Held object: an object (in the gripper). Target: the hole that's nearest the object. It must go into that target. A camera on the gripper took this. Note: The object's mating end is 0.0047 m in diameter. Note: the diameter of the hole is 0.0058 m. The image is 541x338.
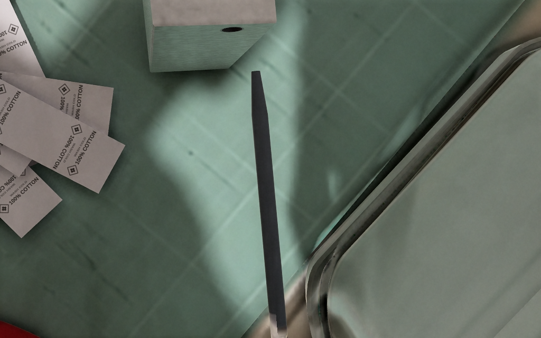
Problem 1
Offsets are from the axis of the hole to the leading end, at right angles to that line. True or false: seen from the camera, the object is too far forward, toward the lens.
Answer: True

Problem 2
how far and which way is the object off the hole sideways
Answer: 5 mm right

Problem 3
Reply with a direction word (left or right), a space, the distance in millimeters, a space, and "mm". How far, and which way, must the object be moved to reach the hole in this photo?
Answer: left 5 mm
